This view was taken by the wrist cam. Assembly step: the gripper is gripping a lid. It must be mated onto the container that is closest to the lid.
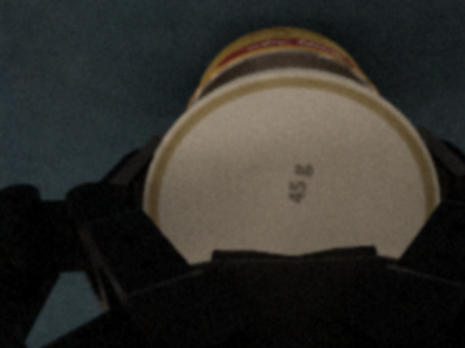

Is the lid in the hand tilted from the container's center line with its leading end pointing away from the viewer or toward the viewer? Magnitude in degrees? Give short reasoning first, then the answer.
Leading end at (291, 209)
10 mm back along its center line: (292, 223)
If it were straight, that would be at (293, 230)
The difference has a component of 6.4 px toward the viewer
At about 3.28 px/mm, that's 6.4 / 3.28 = 2.0 mm
Its rear end leans asin(2.0 / 10) = 12° that way, so its leading end points away from the viewer
Answer: Away, 12 degrees
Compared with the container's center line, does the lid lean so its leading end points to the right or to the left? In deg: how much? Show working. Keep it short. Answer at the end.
Leading end at (291, 209)
10 mm back along its center line: (292, 223)
If it were straight, that would be at (293, 230)
The difference has a component of 0.6 px to the left
At about 4.1 px/mm, that's 0.6 / 4.1 = 0.1 mm
Its rear end leans asin(0.1 / 10) = 1° that way, so its leading end points to the right
Answer: Right, 1 degree
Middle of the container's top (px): (286, 153)
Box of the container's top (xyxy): [177, 47, 394, 240]
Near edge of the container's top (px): (277, 46)
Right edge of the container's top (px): (394, 141)
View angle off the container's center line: 26 degrees
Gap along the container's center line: 34.2 mm
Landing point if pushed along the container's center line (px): (286, 154)
